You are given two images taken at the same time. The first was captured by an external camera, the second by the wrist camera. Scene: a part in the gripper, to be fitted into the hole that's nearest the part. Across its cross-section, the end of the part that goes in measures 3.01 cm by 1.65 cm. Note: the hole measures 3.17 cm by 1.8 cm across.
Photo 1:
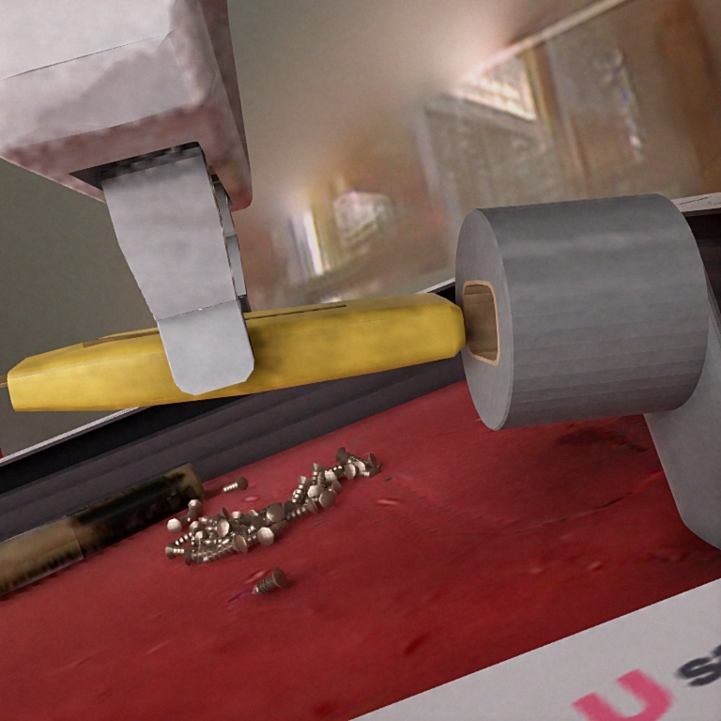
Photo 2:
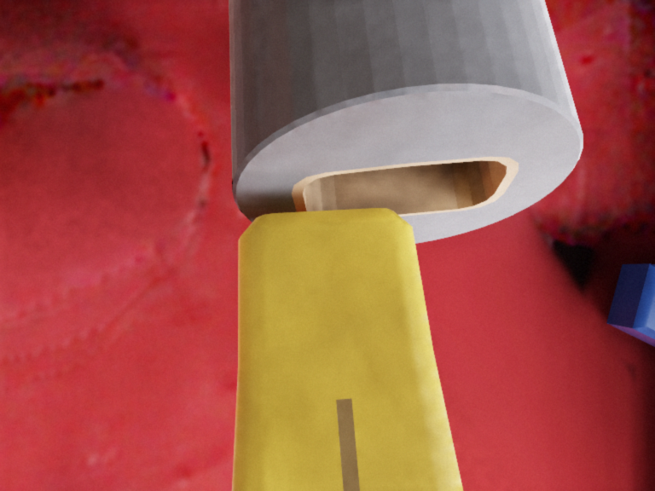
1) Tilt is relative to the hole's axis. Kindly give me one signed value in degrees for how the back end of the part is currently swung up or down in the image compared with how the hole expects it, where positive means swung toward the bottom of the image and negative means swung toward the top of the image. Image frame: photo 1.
+2.6°

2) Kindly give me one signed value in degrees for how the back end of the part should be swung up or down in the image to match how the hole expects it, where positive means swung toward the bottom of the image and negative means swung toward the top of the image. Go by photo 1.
-2.6°

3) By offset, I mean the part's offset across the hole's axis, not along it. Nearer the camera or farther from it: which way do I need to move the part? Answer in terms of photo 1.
Nearer the camera.

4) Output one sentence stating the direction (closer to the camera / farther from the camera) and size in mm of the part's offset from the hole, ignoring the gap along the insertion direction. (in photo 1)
The part is 13 mm farther from the camera.
